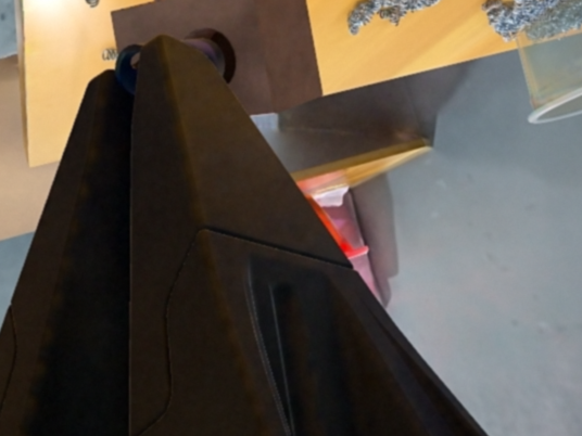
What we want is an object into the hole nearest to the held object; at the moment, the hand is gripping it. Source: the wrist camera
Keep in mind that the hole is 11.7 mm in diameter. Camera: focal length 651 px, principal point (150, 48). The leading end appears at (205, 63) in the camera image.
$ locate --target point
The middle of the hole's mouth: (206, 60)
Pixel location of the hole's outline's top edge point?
(199, 28)
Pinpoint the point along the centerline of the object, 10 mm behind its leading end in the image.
(169, 68)
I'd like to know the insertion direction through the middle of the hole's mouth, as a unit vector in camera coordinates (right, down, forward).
[0.56, -0.08, 0.82]
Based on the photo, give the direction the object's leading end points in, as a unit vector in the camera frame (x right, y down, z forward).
[0.63, -0.06, 0.77]
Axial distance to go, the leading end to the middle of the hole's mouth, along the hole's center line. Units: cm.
0.49 cm
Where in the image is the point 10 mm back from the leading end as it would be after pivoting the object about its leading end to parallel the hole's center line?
(173, 69)
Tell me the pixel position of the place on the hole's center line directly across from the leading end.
(191, 63)
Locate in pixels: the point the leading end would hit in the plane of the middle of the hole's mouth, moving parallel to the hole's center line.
(218, 60)
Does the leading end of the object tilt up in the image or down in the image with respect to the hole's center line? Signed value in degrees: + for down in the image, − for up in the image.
2
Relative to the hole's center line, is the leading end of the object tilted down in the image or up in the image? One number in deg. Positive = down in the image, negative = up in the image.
2
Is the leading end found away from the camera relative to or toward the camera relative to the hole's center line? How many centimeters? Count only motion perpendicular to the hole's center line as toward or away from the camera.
0.26 cm toward
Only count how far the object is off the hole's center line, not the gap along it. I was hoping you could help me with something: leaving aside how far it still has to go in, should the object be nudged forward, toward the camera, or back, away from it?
back
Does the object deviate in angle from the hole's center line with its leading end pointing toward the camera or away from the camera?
Toward
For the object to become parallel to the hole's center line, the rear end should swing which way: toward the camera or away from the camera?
Toward
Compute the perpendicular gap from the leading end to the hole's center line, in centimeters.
0.26
